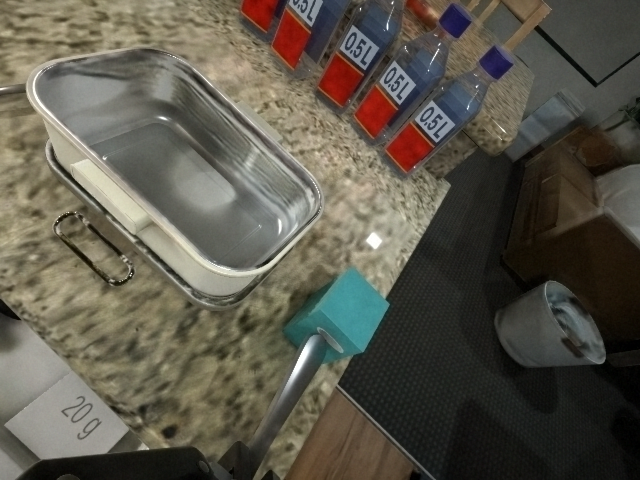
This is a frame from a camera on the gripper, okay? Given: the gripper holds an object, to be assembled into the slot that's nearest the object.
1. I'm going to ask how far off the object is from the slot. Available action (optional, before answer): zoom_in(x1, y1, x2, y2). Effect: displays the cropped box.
zoom_in(230, 280, 370, 420)
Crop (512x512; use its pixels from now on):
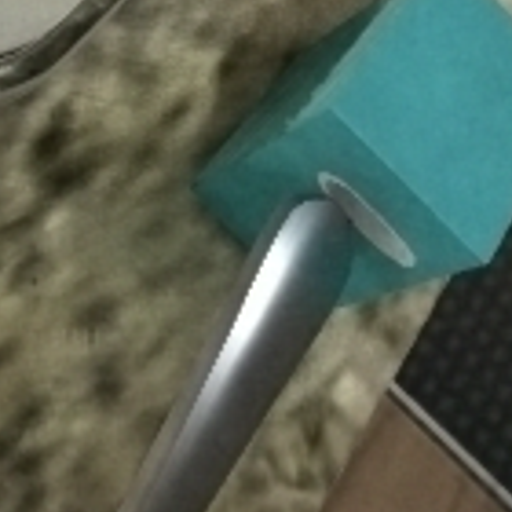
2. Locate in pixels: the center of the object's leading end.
(334, 204)
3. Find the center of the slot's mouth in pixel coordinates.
(365, 219)
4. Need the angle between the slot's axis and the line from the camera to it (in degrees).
62
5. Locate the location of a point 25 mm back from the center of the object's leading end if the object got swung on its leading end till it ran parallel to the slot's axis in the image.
(262, 307)
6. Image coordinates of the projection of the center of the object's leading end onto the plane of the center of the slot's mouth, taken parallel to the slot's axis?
(338, 199)
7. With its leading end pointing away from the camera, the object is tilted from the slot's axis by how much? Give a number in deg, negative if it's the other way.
+13
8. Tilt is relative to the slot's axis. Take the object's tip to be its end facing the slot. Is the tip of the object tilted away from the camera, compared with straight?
Yes
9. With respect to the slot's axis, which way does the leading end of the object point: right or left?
left
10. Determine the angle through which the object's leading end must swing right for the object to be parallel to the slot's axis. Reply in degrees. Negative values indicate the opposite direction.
+4
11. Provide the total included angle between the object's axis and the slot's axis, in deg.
14
